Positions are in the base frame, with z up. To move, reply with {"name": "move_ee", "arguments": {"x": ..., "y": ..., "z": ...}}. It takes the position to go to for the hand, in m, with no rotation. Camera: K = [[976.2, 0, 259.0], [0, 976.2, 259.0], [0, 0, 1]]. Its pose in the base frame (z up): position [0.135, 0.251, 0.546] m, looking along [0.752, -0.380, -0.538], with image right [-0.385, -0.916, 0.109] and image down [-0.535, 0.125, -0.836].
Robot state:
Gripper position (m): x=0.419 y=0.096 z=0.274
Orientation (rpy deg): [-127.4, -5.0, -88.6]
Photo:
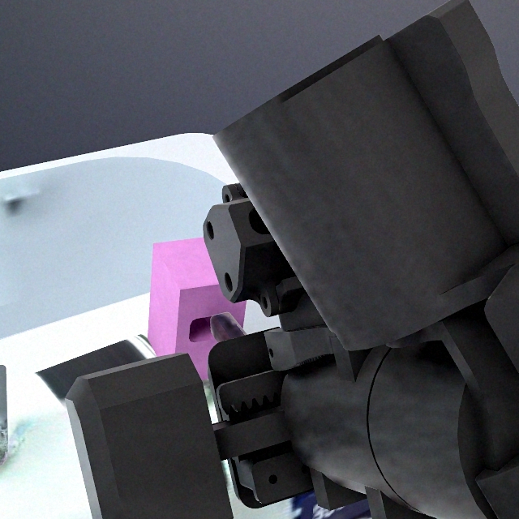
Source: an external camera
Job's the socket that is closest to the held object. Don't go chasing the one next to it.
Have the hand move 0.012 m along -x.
{"name": "move_ee", "arguments": {"x": 0.407, "y": 0.096, "z": 0.274}}
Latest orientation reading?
[-127.4, -5.0, -88.6]
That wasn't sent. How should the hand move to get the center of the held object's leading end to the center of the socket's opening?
{"name": "move_ee", "arguments": {"x": 0.426, "y": 0.100, "z": 0.265}}
